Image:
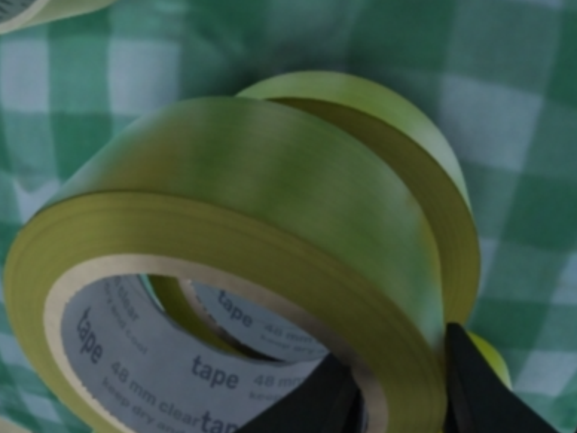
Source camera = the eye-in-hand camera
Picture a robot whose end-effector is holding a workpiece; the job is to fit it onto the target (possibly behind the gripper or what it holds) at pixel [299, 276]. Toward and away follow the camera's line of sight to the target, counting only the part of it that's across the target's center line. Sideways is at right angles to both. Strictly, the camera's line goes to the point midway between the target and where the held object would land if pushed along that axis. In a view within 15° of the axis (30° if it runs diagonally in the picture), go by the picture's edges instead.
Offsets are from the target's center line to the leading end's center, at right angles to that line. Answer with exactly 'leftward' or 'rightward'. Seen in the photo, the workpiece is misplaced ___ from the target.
leftward
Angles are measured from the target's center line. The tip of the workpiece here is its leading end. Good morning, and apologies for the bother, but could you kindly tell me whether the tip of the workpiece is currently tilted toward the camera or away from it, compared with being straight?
Toward
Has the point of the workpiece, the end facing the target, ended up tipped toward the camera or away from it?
Toward the camera
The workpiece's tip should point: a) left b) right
b
